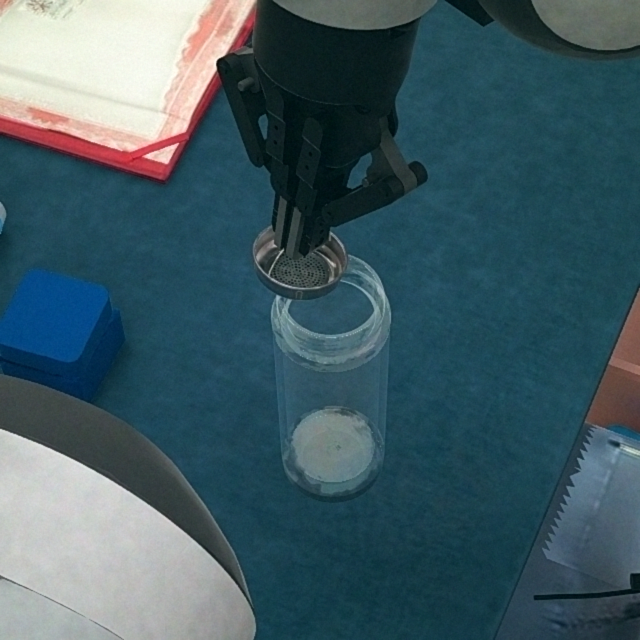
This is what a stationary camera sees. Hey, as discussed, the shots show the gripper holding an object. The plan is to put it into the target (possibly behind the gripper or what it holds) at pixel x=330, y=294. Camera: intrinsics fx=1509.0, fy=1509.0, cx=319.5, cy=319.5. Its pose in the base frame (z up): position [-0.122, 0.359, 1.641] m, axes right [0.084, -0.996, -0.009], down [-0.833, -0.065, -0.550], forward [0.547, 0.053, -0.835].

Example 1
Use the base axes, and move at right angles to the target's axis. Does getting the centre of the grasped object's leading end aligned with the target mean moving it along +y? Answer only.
No
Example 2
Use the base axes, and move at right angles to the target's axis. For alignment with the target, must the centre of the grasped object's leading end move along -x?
Yes
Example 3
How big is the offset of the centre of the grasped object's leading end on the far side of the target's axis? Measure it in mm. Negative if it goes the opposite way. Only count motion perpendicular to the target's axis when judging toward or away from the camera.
3.8
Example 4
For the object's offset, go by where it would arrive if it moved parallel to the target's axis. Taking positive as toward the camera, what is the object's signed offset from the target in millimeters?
-3.8 mm
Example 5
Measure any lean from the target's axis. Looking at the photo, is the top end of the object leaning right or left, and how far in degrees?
Right, 8°
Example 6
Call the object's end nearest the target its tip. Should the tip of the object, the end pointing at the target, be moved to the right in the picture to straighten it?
Yes
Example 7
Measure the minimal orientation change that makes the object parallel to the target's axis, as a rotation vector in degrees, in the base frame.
[-8, -9, 0]
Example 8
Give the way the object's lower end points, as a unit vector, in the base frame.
[-0.16, 0.13, -0.98]
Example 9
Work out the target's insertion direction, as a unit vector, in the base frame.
[0.00, 0.00, -1.00]
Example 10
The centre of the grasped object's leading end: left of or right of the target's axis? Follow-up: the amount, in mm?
Left, 18.1 mm
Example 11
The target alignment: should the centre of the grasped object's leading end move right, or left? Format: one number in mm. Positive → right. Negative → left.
18.1
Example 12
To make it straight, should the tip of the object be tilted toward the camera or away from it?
The tip should be tilted 8° away from the camera.
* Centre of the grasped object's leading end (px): (297, 273)
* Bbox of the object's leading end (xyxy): [257, 244, 336, 302]
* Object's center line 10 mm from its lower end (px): (299, 260)
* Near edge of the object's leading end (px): (298, 302)
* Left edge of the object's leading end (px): (257, 269)
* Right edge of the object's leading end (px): (336, 276)
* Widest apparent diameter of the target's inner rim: 95 px
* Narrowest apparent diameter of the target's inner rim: 78 px
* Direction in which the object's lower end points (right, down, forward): [-0.13, 0.66, 0.74]
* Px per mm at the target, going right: 1.8
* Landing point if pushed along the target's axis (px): (297, 289)
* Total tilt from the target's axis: 12 degrees
